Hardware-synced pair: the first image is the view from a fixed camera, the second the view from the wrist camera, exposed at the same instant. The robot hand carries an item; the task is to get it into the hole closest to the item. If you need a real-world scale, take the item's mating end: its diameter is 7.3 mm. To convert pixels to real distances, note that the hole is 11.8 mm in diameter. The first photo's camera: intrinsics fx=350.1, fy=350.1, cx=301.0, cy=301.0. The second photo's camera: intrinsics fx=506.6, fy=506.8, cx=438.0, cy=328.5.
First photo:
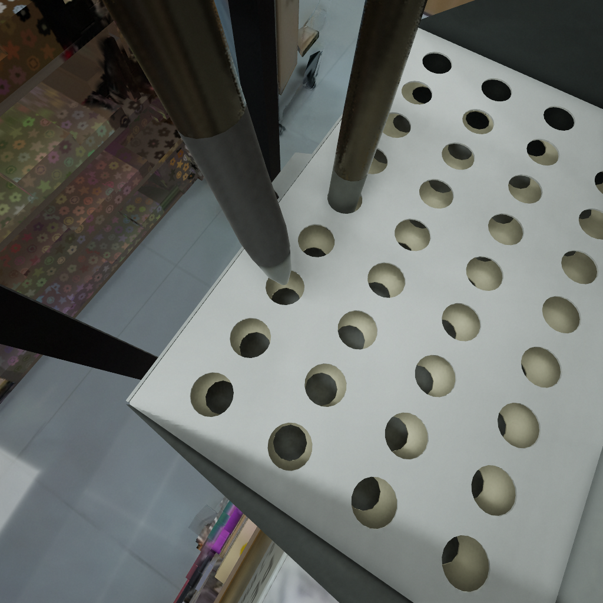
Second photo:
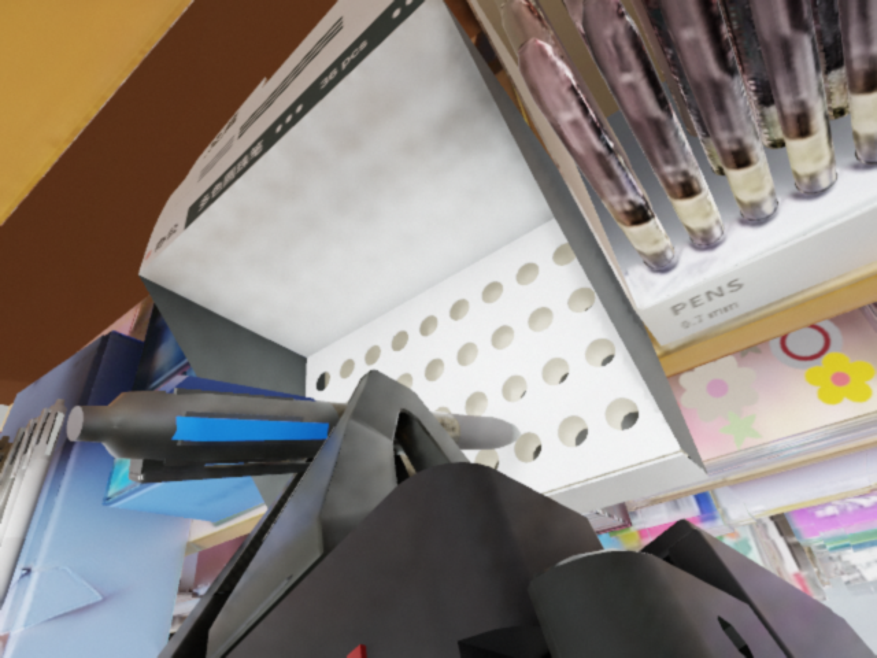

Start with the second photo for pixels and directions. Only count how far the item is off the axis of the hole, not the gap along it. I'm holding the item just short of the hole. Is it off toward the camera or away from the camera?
It's off toward the camera.
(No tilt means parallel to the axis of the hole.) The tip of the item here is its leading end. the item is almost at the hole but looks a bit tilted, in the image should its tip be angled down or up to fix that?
its tip should be angled down.
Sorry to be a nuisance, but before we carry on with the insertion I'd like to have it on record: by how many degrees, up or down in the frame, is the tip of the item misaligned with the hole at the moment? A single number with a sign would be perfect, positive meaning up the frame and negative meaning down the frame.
+11°
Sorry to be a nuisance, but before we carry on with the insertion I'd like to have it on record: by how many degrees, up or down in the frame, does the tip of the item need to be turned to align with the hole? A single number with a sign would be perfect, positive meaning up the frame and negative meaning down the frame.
-11°
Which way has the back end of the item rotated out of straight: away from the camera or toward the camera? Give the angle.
Toward the camera, 9°
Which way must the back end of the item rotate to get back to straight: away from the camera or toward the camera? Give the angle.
Away from the camera, 9°
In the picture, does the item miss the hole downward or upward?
It misses upward in the picture.
